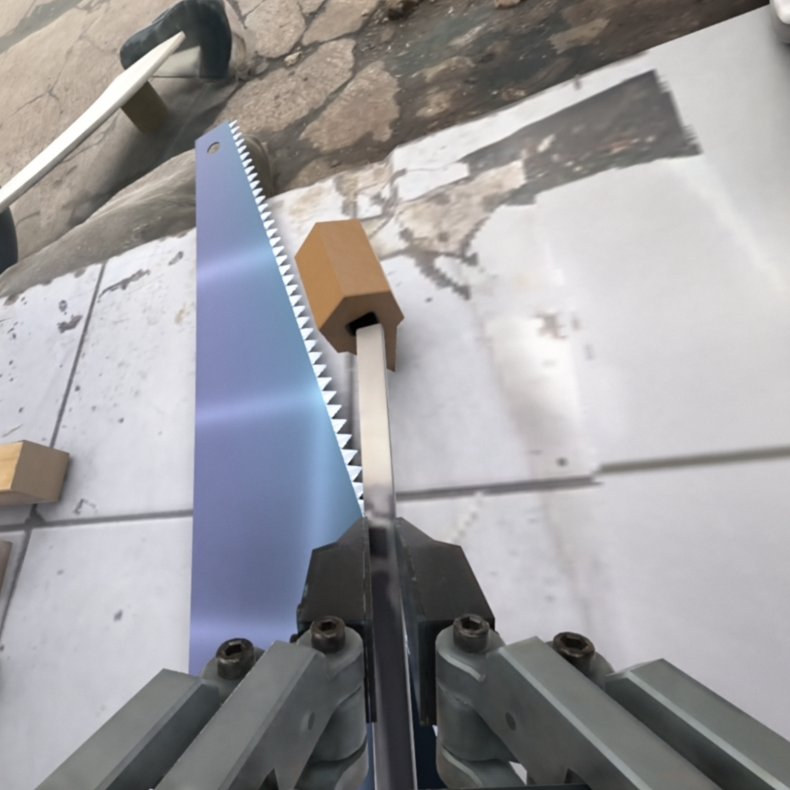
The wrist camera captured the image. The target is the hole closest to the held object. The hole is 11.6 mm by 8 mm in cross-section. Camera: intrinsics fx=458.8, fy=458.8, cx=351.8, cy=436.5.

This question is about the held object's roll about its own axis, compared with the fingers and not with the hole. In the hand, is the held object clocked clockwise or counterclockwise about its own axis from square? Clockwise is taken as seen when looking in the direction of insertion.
Counterclockwise

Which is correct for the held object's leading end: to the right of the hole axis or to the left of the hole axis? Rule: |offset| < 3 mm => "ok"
ok

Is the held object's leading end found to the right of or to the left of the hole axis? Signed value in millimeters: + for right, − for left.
2

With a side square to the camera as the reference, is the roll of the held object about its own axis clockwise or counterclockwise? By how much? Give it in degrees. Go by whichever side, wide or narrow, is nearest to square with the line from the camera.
Counterclockwise, 8°

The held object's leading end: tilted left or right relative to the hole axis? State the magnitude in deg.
Right, 14°

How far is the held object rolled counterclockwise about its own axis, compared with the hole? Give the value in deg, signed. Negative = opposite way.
-11

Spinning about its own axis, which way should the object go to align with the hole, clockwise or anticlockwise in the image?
It should go anticlockwise.

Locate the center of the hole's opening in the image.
[362, 324]

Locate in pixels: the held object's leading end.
[370, 330]

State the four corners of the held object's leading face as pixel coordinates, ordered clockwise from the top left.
[355, 327], [381, 322], [384, 334], [358, 338]

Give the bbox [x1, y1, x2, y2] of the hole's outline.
[344, 310, 379, 337]

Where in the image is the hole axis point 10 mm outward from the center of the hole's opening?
[370, 344]

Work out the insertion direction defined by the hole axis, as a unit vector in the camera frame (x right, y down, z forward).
[-0.27, -0.84, 0.46]

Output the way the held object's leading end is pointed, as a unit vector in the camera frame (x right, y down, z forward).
[-0.03, -0.88, 0.47]

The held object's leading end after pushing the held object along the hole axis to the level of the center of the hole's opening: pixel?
[366, 323]

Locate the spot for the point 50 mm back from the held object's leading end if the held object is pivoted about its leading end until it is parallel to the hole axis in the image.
[415, 445]

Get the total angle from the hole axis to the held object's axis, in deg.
14°
